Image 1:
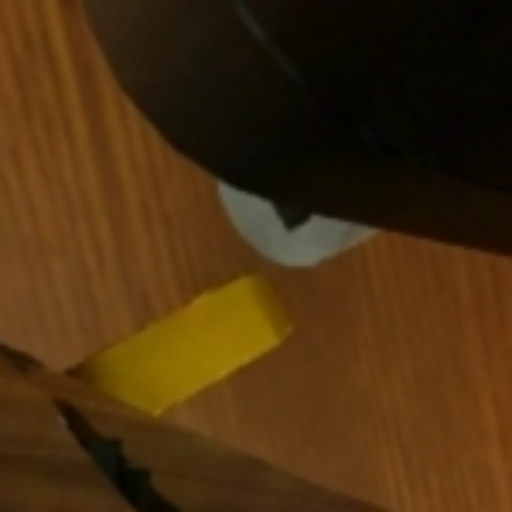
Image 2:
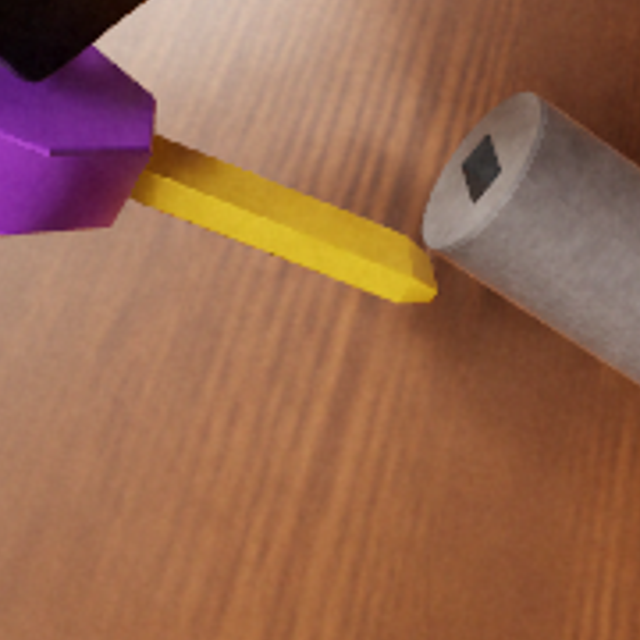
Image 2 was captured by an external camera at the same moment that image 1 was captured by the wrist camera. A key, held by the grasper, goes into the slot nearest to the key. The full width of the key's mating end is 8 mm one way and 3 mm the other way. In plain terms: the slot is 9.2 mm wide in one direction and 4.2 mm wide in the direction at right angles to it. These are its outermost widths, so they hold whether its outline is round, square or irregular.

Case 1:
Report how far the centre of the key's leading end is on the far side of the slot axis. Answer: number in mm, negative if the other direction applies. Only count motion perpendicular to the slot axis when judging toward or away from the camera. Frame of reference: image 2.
-6.7
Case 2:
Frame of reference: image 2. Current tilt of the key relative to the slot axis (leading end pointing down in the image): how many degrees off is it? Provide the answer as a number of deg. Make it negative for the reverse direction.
-10.2
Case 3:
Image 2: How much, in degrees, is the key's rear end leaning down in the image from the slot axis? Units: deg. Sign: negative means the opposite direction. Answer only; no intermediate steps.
10.2
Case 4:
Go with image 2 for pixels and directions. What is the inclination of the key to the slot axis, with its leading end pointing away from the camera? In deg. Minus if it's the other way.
-2.8
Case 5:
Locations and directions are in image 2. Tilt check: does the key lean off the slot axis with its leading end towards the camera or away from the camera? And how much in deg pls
towards, 2.8°
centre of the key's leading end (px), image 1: [275, 300]
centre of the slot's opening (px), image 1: [278, 186]
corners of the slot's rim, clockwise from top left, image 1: [243, 155], [267, 137], [313, 218], [288, 234]
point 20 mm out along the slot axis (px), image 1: [134, 254]
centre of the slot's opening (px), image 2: [480, 168]
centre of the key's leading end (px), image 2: [431, 280]
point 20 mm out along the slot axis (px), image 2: [307, 49]
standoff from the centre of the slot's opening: 0.5 mm
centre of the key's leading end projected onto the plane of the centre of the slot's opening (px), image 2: [435, 283]
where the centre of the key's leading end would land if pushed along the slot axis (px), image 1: [278, 298]
